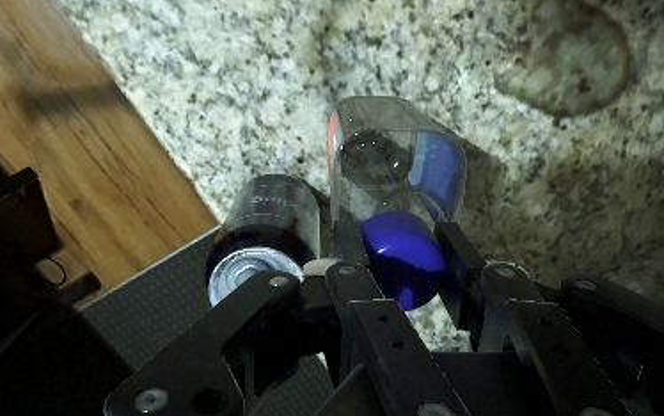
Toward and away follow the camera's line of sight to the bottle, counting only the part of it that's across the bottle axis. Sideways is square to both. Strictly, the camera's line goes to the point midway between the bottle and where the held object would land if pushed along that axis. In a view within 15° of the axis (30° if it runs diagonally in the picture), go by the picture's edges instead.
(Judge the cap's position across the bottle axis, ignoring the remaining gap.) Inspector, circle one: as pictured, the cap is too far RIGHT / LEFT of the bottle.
Left

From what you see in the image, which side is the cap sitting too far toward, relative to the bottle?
The left

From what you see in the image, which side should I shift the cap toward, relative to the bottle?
The right

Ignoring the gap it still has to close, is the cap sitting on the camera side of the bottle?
Yes

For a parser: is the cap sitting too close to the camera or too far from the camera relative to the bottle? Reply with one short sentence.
It is too close to the camera.

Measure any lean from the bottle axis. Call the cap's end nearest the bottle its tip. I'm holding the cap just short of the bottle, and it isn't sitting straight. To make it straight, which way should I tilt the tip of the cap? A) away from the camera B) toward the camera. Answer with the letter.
A

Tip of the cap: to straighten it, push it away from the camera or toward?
Away

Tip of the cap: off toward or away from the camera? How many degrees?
Toward, 5°
